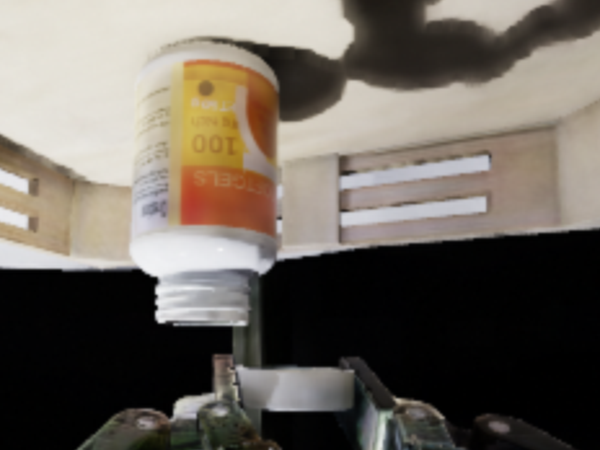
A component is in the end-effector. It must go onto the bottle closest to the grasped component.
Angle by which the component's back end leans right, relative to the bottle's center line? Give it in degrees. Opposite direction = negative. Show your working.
Leading end at [290, 368]
10 mm back along its center line: [290, 399]
If it were straight, that would be at [290, 399]
The difference has a component of 0.3 px left
At about 3.1 px/mm, that's 0.3 / 3.1 = 0.1 mm
Its back end leans asin(0.1 / 10) = 1° that way, so its leading end points right
Final answer: -1

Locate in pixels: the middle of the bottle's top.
[203, 322]

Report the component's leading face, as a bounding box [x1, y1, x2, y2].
[229, 366, 354, 371]

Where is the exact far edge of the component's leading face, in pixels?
[285, 366]

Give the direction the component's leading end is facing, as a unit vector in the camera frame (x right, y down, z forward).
[0.02, -1.00, 0.07]

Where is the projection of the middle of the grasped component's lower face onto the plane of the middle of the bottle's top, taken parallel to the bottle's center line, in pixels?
[291, 319]
